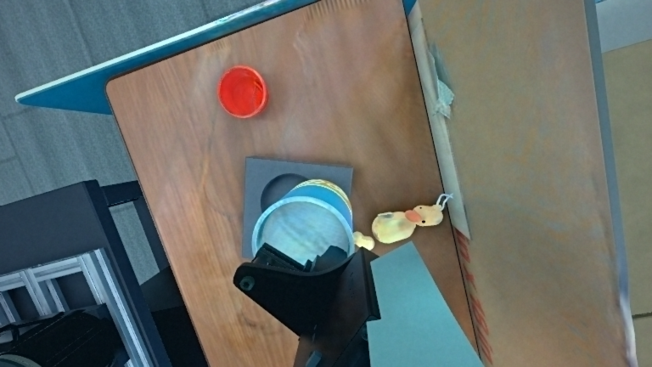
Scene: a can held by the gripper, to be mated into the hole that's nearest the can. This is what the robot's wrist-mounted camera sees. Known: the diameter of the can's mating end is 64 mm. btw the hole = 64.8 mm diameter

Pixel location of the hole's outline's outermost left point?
[260, 204]

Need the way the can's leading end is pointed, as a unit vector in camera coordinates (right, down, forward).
[0.09, -0.16, 0.98]

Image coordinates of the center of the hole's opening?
[291, 204]

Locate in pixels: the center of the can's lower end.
[317, 213]

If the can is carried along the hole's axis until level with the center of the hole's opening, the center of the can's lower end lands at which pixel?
[320, 207]

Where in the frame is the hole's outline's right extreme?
[322, 205]

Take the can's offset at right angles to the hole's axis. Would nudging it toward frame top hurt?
No

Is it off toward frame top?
No

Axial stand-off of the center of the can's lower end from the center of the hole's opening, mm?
Hard to tell at this size: roughly 0 to 26 mm. A closer look would settle it.

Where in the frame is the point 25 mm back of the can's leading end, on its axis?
[313, 221]

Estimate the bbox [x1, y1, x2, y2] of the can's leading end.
[283, 179, 351, 245]

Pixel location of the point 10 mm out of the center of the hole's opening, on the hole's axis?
[288, 207]
